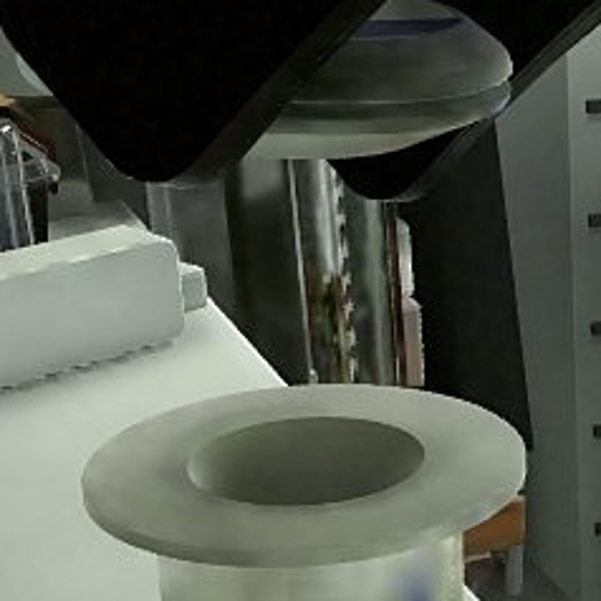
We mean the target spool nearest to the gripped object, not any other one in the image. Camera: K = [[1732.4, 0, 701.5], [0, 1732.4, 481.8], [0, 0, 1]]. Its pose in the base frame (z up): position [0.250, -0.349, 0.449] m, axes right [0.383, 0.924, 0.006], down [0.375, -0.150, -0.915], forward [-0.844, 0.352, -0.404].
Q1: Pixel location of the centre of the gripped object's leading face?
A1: (273, 125)
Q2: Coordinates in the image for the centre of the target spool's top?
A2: (306, 457)
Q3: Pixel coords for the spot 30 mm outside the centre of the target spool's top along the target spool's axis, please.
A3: (279, 165)
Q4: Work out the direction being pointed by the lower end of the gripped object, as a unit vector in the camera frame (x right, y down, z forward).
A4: [-0.10, 0.92, 0.39]
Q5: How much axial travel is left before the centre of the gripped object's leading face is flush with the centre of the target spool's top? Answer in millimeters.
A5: 33.8 mm
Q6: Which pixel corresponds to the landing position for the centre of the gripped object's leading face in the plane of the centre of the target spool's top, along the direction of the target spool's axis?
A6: (304, 458)
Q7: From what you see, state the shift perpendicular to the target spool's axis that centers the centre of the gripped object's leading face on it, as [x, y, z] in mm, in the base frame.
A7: [-0.1, 0.2, 0.0]
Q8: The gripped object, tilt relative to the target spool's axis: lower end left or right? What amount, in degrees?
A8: Left, 5 degrees
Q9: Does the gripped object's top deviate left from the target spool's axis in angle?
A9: No
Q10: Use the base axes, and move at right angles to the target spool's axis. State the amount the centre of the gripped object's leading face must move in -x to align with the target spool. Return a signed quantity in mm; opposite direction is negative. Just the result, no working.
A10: 0.1
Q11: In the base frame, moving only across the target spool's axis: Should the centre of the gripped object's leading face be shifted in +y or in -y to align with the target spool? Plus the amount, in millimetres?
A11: +y, 0.2 mm
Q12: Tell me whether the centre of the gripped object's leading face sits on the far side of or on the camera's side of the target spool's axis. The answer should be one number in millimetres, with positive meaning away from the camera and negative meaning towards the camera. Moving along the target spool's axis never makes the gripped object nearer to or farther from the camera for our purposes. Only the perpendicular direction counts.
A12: -0.1
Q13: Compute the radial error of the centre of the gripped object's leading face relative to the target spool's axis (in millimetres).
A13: 0.2 mm
